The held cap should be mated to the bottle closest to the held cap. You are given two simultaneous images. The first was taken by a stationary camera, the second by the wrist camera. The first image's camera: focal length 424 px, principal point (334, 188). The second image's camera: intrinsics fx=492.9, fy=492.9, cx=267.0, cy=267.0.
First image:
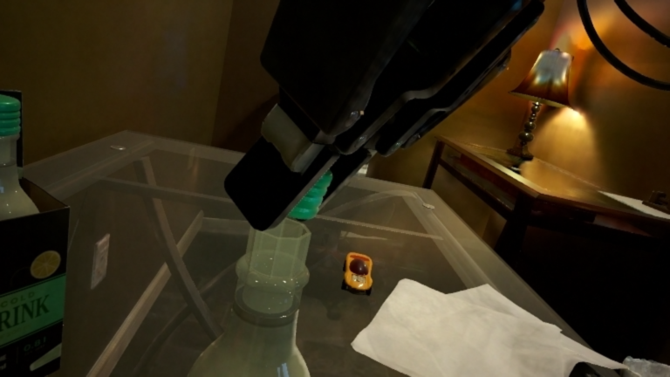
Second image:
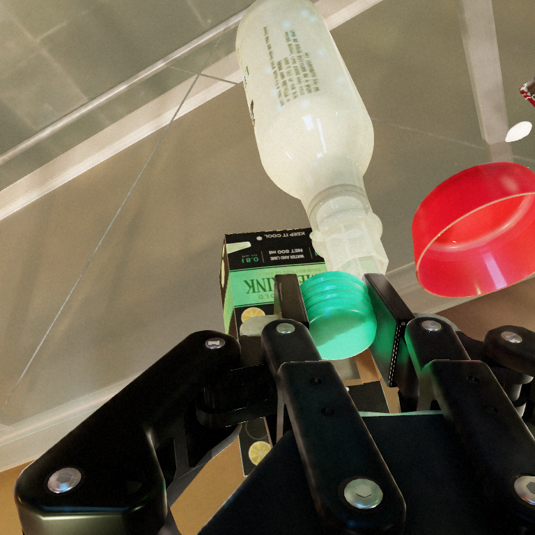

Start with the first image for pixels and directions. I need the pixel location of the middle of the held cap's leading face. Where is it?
(282, 203)
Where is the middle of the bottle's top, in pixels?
(281, 227)
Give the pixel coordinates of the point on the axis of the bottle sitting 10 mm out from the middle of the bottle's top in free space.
(287, 199)
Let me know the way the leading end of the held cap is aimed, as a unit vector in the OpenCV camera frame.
[-0.41, 0.89, 0.21]
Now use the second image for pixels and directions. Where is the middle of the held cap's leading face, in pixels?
(330, 297)
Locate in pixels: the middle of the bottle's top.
(359, 272)
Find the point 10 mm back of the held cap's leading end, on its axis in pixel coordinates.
(334, 319)
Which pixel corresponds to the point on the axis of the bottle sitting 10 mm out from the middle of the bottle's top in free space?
(367, 296)
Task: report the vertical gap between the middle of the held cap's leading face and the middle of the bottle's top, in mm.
4.3
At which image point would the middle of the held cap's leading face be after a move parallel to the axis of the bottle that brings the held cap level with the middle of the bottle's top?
(327, 287)
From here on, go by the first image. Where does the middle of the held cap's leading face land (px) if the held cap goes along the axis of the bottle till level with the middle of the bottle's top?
(280, 214)
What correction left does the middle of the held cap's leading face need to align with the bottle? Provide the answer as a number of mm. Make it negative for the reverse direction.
-1.3
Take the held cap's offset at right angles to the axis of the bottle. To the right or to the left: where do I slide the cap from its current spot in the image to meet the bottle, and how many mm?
To the right, 1.3 mm
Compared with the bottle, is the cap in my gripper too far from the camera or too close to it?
It's too far from the camera.
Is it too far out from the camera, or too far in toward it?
Too far out from the camera, 12.1 mm.
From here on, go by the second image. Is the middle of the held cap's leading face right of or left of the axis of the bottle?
Left
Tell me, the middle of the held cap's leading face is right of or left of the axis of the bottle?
Left
